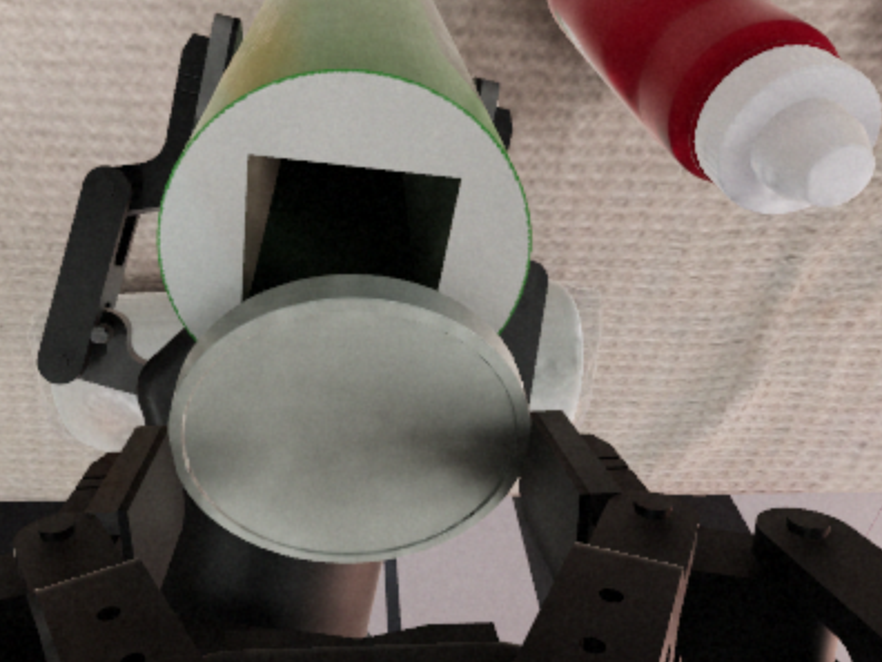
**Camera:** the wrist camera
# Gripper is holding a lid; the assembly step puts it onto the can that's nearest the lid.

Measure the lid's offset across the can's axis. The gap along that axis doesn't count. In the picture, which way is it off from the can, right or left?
right

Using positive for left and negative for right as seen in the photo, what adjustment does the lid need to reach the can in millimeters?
+1.0 mm

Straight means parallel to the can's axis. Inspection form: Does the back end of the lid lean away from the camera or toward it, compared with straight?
The back end leans 3° away from the camera.

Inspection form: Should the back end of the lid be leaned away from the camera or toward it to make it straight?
The back end should be leaned 3° toward the camera.

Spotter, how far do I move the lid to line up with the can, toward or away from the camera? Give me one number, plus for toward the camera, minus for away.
+33.9 mm

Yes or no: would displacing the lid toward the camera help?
Yes
